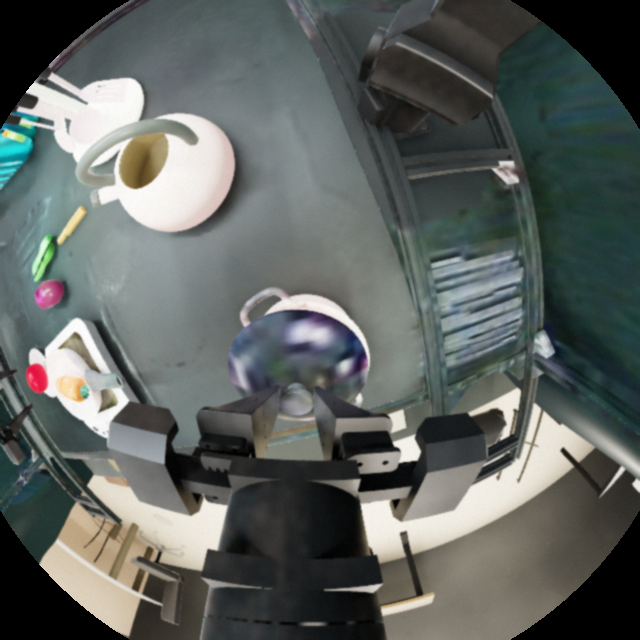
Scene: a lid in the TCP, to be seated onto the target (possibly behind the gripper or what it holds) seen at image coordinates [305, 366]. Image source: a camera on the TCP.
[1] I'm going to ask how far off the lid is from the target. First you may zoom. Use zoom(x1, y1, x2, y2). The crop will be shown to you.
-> zoom(250, 230, 490, 470)
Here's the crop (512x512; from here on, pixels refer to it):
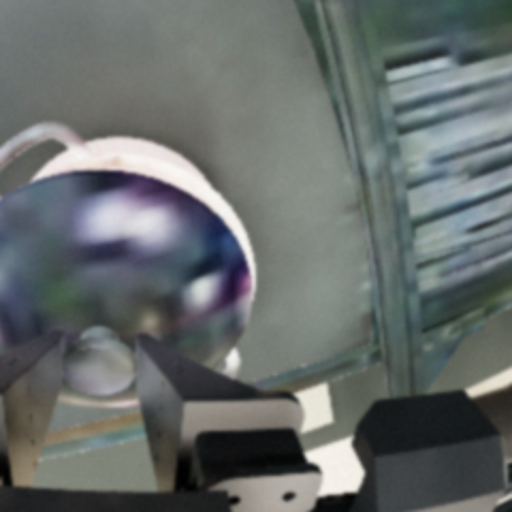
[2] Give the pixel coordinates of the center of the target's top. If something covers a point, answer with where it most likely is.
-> (117, 290)
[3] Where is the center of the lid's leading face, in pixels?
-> (101, 305)
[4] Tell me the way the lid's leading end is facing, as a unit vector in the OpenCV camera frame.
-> [-0.04, -0.46, 0.88]
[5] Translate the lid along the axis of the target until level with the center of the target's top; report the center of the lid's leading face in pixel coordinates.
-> (103, 291)
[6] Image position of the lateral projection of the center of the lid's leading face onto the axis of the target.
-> (117, 305)
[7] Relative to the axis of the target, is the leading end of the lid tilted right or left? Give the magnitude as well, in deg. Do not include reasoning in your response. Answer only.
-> 1° left
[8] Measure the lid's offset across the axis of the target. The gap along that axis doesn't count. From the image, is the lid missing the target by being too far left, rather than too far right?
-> Yes
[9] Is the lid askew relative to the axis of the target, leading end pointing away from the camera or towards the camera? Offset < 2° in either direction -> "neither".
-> towards
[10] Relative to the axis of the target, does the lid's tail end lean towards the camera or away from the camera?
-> away
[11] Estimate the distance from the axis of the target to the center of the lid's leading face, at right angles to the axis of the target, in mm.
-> 5.9
